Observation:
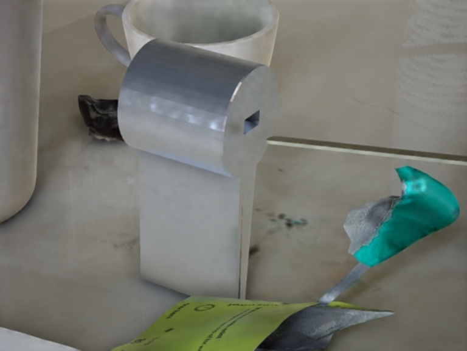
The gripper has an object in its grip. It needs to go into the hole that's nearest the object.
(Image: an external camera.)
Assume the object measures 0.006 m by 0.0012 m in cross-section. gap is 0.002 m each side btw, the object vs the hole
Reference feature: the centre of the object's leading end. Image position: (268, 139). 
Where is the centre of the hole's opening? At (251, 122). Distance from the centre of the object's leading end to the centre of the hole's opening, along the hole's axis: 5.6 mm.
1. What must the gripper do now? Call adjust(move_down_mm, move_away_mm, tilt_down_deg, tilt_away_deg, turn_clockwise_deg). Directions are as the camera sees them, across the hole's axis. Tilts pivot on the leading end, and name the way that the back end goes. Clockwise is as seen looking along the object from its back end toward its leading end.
adjust(-3.8, -3.5, 8, 6, -8)
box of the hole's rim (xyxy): [243, 109, 259, 135]
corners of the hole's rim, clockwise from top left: (244, 120), (259, 109), (258, 124), (243, 135)
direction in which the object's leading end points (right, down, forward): [-0.85, -0.11, 0.51]
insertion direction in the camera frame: [-0.87, -0.26, 0.42]
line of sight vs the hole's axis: 65°
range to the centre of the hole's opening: 40.0 cm
